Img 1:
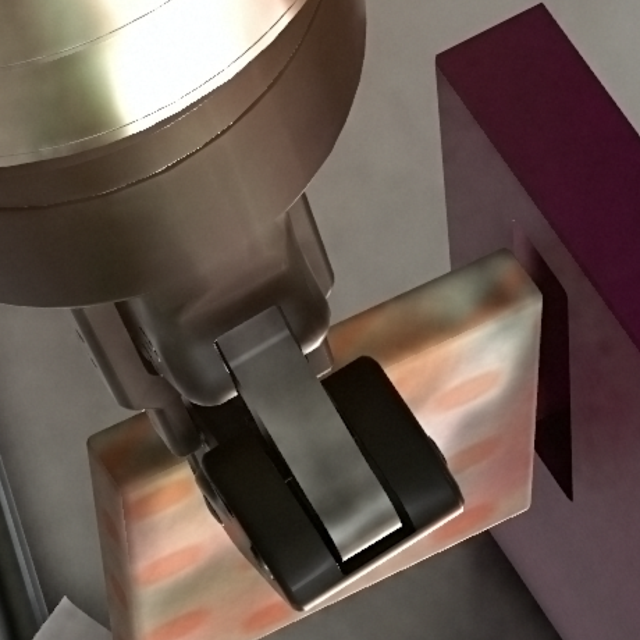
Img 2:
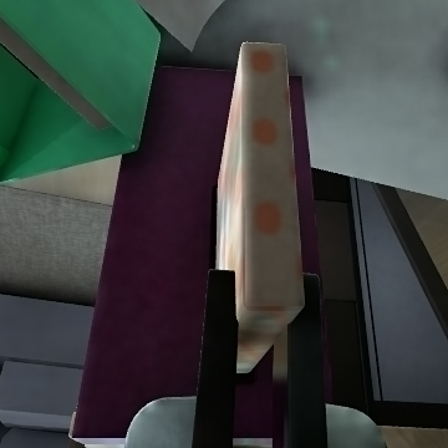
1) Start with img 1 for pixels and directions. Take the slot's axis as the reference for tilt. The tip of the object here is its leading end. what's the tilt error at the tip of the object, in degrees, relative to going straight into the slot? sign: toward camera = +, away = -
-3.6°
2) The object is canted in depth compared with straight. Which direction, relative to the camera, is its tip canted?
Away from the camera
